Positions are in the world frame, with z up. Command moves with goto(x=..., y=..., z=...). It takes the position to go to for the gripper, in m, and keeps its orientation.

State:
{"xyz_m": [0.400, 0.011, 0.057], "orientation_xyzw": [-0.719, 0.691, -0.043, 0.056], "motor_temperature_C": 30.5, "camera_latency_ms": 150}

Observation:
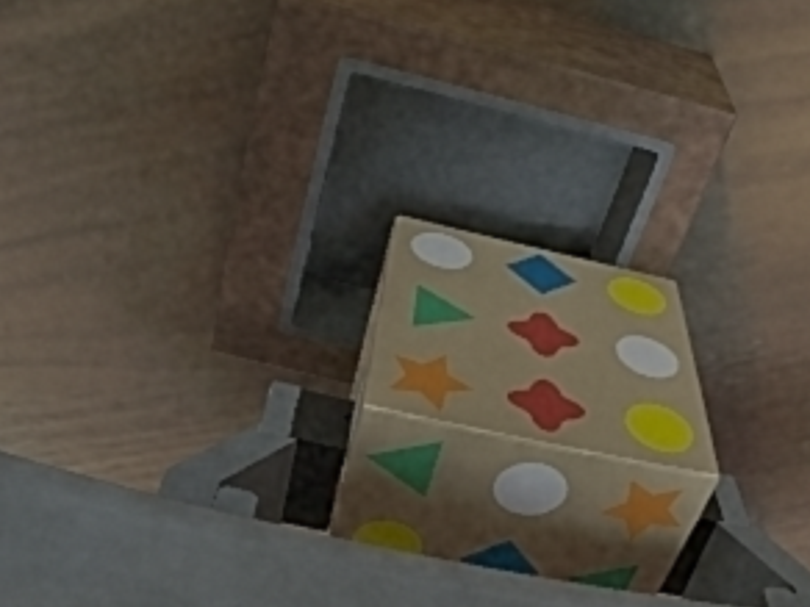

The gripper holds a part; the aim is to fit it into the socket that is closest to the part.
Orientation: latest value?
[-0.719, 0.691, -0.043, 0.056]
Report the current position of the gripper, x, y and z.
[0.400, 0.011, 0.057]
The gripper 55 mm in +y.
goto(x=0.400, y=0.066, z=0.057)
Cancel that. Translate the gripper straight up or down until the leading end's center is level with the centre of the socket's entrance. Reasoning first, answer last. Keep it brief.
Now at [0.400, 0.011, 0.057]
Move by [0.000, 0.000, -0.002]
x: 0.400 + 0.000 = 0.400
y: 0.011 + 0.000 = 0.011
z: 0.057 - 0.002 = 0.055
Answer: goto(x=0.400, y=0.011, z=0.055)
